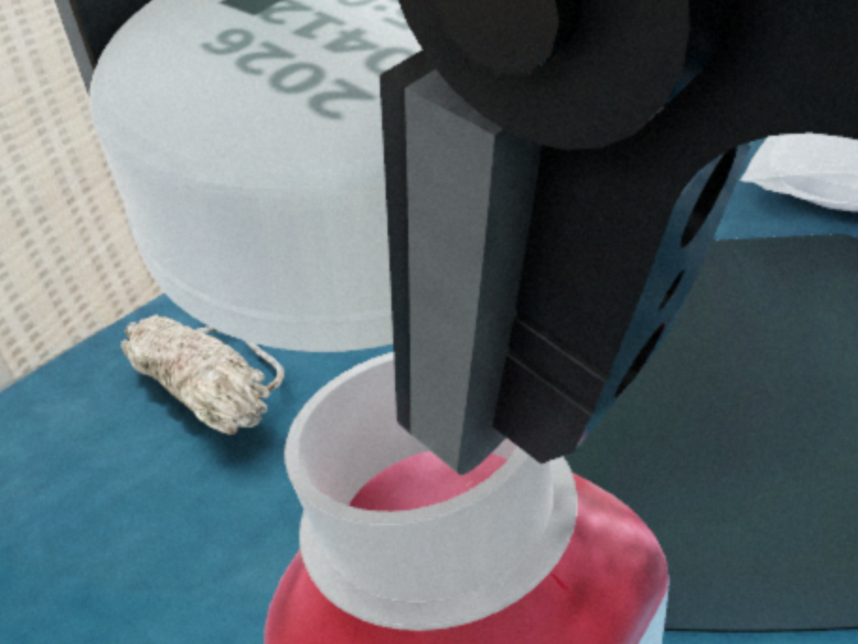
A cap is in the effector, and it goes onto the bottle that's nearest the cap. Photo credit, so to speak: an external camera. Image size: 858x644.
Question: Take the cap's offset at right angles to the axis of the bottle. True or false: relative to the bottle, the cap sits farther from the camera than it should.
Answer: False
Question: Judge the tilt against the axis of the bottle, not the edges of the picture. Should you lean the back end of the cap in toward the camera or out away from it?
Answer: away
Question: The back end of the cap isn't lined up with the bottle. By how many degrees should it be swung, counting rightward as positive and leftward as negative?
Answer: -7°
